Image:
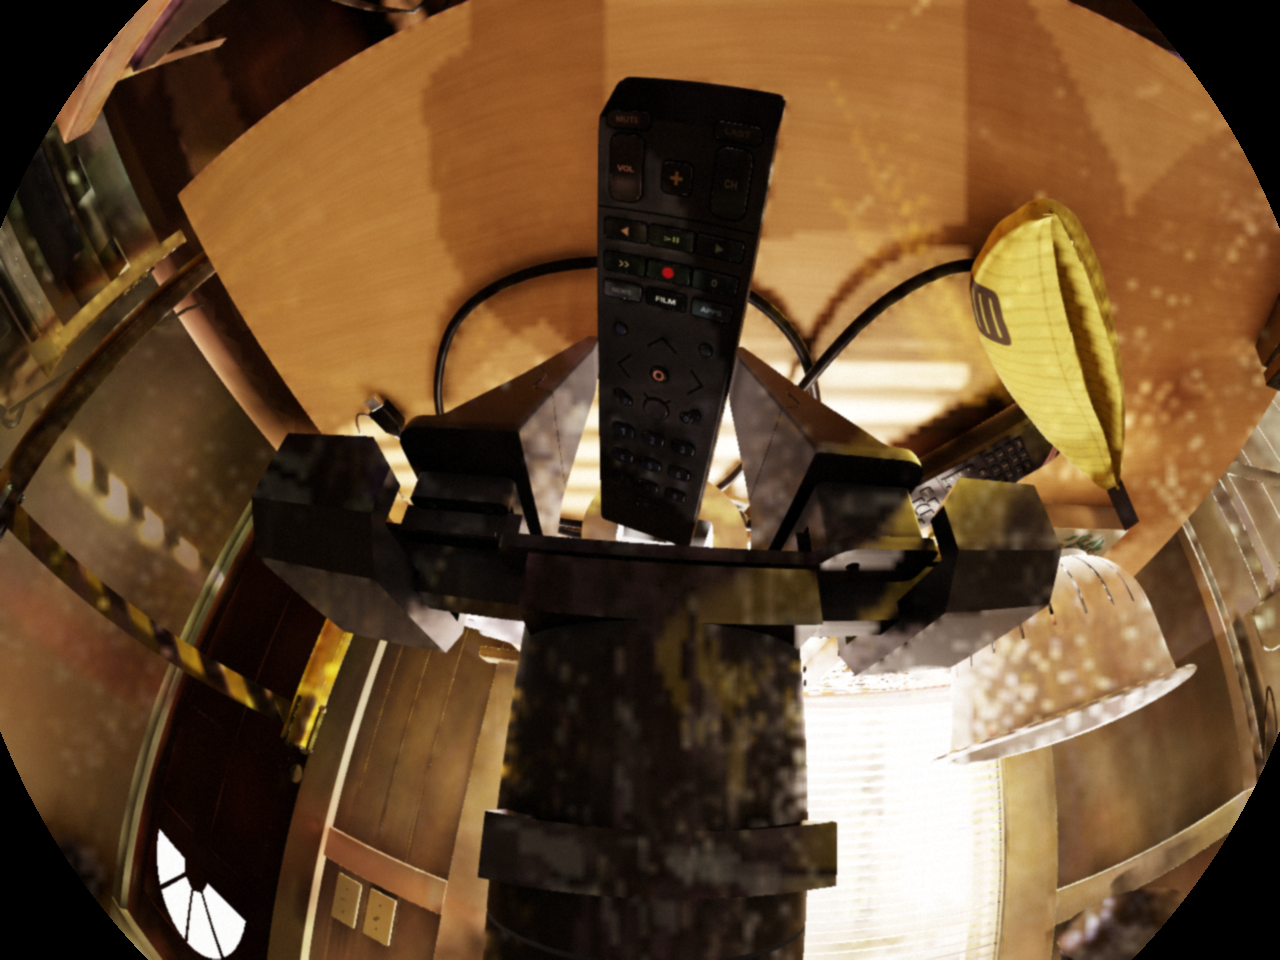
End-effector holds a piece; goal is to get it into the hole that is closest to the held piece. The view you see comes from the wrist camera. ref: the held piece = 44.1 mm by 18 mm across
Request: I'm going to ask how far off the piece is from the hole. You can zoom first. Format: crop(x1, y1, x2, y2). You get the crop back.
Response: crop(400, 180, 880, 660)
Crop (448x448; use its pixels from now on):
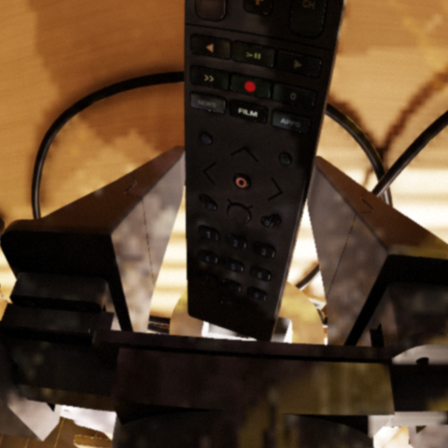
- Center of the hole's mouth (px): [248, 328]
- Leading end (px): [233, 317]
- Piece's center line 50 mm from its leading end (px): [240, 249]
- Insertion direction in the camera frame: [-0.07, 0.63, 0.77]
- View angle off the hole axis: 34 degrees
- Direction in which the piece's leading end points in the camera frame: [-0.05, 0.64, 0.77]
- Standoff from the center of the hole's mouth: 9 mm
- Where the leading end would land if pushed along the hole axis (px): [231, 327]
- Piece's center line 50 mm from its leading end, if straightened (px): [243, 250]

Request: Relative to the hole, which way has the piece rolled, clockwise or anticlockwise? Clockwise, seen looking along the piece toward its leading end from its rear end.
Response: Clockwise

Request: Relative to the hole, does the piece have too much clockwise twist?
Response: Yes.

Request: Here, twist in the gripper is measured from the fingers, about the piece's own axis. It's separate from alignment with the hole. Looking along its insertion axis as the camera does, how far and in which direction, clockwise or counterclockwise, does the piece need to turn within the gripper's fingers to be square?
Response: It needs to turn 18° counterclockwise in the fingers.

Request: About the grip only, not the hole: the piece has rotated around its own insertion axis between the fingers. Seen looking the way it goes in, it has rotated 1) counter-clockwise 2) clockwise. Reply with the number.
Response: 2

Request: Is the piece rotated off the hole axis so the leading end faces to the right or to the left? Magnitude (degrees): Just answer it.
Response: Right, 1 degree
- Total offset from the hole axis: 9 mm
